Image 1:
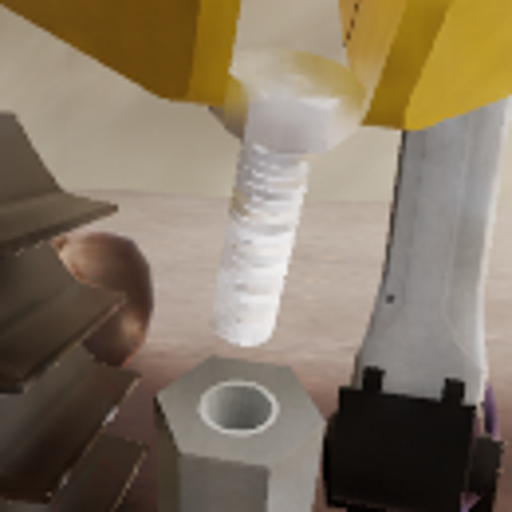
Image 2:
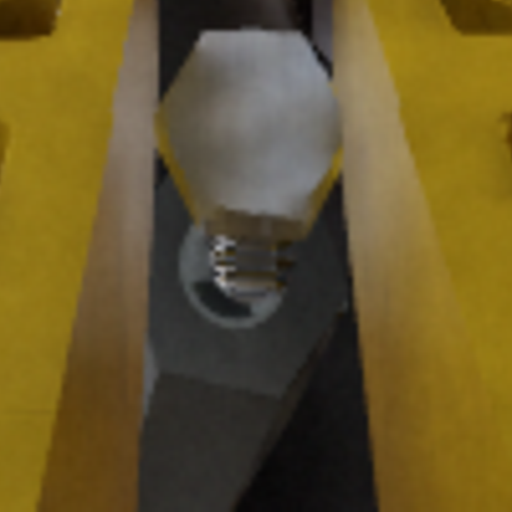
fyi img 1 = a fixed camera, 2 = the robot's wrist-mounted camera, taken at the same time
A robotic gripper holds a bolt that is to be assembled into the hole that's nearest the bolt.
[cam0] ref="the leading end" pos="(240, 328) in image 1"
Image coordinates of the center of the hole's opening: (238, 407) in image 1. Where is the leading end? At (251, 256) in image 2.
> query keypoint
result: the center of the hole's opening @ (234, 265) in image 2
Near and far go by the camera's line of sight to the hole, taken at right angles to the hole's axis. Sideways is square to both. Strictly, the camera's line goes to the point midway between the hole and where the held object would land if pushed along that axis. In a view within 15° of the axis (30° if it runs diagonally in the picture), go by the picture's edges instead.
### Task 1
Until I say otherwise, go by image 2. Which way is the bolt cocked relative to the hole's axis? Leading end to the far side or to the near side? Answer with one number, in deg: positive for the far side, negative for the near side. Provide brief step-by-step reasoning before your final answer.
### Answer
If it were straight, the bolt would be seen about 19° from end-on
It's seen about 16° from end-on
Its tail end leans 19 - 16 = 3° to the near side, so its leading end points to the far side
=> 3

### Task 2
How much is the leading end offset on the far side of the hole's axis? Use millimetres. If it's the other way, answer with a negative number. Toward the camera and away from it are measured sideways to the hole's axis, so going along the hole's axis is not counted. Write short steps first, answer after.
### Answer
Image 2: leading end at (251, 256), hole at (234, 265)
Image 1: leading end at (240, 328), hole at (238, 407)
Let g be the gap along the axis, d the offset away from image 2's camera, and s the offset to the right in image 2
s ≈ 0.9 mm
In image 2 it looks 0.9 mm out along the axis: 0.31 g + 0.95 d - 0.01 s = 0.9
In image 1 it looks 7.3 mm out along the axis: 0.73 g - 0.63 d + 0.25 s = 7.3
Solving: g = 8.2 mm, d = -1.7 mm
=> -1.7

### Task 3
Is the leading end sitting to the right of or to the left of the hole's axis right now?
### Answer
Right

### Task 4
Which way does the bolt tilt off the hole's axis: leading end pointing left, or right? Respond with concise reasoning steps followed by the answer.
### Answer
Leading end at (251, 256)
20 mm back along its center line: (253, 143)
If it were straight, that would be at (293, 139)
The difference has a component of 36.6 px left
At about 17.75 px/mm, that's 36.6 / 17.75 = 2.1 mm
Its tail end leans asin(2.1 / 20) = 6° that way, so its leading end points right
=> Right
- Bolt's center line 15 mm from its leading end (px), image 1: (270, 183)
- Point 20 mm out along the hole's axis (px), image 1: (248, 229)
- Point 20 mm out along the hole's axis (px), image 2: (270, 157)
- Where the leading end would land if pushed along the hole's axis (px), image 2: (236, 296)
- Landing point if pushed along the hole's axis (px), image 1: (237, 394)
